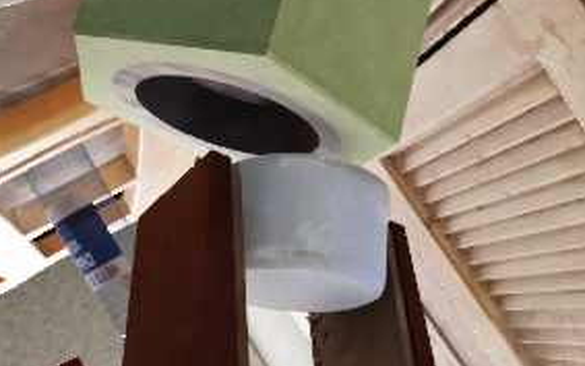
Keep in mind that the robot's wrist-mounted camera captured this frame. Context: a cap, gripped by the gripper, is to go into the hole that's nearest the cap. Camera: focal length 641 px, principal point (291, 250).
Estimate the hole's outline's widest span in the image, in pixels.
193
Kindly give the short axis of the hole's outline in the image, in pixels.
62
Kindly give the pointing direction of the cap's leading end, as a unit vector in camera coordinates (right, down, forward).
[0.06, -0.94, 0.33]
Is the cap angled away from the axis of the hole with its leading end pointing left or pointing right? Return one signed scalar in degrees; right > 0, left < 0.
-9
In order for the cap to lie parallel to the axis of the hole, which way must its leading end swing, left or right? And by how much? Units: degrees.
9° right
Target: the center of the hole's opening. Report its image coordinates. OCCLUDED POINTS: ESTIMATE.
(228, 121)
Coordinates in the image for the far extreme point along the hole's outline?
(226, 148)
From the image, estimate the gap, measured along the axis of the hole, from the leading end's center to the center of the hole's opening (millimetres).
9.2
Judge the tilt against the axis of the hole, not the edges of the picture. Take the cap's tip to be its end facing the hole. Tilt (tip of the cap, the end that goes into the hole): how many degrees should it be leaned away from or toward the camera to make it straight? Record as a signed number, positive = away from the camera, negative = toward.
-11°
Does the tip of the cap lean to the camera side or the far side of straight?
It leans to the far side, by 11°.
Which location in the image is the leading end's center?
(299, 195)
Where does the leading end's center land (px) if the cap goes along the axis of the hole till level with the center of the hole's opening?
(312, 146)
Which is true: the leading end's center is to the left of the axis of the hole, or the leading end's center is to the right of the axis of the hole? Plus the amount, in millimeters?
15.3 mm right
